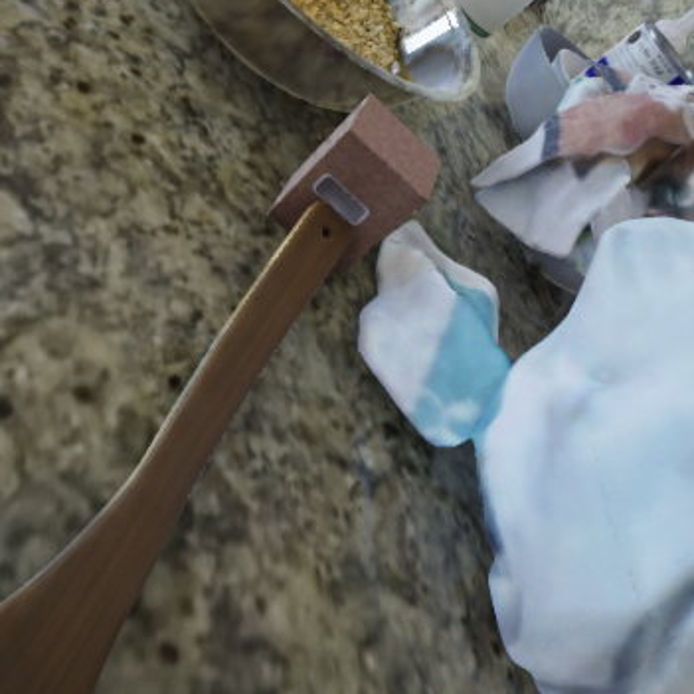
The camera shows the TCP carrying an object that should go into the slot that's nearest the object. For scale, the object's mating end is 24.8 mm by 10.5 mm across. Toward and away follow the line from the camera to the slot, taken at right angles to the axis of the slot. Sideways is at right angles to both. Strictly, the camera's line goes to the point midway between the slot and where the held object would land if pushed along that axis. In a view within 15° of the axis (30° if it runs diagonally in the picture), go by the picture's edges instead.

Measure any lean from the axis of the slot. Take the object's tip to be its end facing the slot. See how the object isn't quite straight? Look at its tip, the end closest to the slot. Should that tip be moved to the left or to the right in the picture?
Left
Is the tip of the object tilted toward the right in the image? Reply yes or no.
yes
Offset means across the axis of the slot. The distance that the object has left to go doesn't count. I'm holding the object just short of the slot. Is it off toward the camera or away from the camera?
It's off away from the camera.
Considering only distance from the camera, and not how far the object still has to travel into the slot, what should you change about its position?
Move it closer to the camera
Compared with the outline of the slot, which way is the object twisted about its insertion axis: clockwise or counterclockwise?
It's twisted clockwise.
